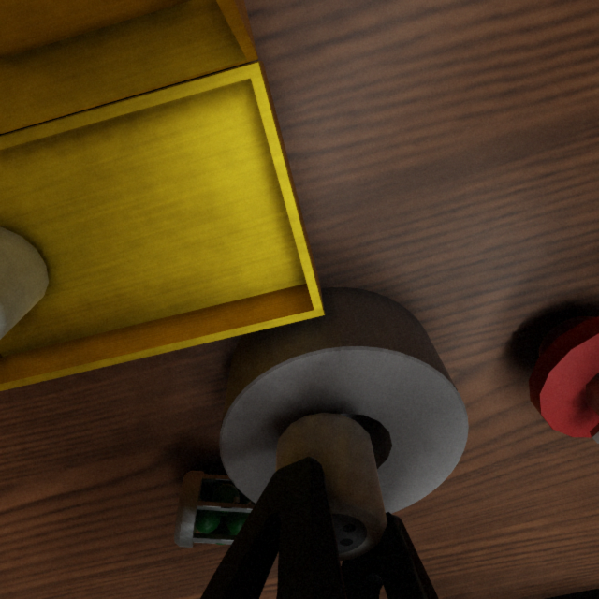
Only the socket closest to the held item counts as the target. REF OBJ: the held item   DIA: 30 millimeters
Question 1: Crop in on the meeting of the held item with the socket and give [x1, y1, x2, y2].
[210, 330, 460, 580]
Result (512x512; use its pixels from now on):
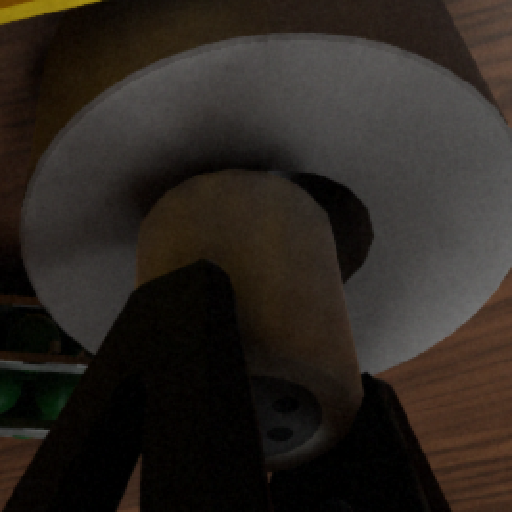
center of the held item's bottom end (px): [233, 230]
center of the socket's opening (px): [276, 242]
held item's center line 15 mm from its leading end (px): [240, 315]
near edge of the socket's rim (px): [267, 170]
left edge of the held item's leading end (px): [141, 240]
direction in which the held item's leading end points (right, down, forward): [-0.02, -0.52, 0.85]
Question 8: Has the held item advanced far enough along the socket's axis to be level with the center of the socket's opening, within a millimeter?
no
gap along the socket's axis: 3.5 mm
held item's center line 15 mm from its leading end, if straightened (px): [243, 312]
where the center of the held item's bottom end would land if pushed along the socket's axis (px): [231, 213]
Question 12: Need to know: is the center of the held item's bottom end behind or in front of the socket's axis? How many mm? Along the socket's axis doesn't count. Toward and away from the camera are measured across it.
in front, 8.0 mm
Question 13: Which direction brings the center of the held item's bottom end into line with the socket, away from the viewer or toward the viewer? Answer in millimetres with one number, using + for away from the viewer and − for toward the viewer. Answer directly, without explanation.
+8.0
